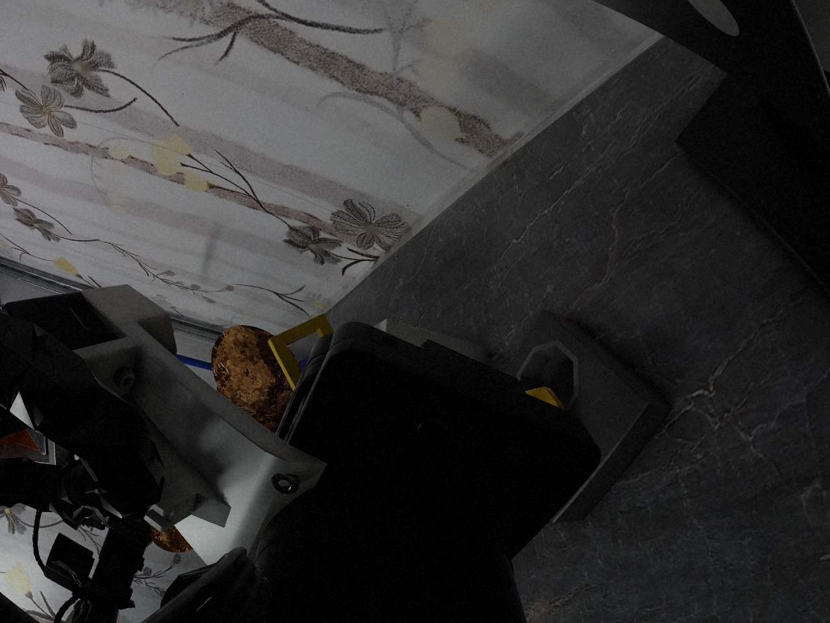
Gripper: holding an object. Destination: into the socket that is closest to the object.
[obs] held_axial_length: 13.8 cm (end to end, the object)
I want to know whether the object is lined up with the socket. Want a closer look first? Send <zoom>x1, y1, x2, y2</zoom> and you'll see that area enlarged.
<zoom>370, 300, 670, 600</zoom>
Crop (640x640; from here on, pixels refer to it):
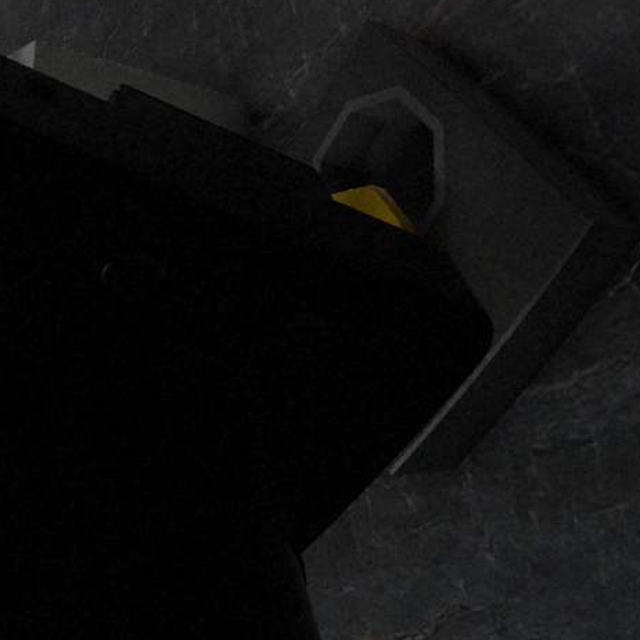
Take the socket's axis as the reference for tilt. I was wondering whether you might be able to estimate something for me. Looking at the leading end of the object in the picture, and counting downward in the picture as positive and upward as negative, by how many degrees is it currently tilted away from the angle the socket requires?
+5°
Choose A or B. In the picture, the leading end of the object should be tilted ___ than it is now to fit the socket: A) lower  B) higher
B
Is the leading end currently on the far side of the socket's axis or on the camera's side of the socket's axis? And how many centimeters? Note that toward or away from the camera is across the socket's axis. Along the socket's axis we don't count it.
0.6 cm to the camera's side
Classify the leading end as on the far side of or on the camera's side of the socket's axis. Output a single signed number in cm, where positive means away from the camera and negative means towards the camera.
-0.6
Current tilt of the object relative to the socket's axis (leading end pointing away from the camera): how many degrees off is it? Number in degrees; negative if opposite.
-4
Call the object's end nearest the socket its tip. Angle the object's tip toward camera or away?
away
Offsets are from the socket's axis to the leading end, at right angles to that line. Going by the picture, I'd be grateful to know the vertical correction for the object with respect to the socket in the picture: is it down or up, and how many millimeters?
Up, 23 mm
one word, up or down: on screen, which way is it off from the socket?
down
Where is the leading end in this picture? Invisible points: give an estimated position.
(355,269)
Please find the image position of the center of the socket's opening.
(373,178)
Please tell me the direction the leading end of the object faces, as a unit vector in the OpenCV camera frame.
[0.86, 0.35, 0.36]
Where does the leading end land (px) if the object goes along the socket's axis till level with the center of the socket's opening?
(371,271)
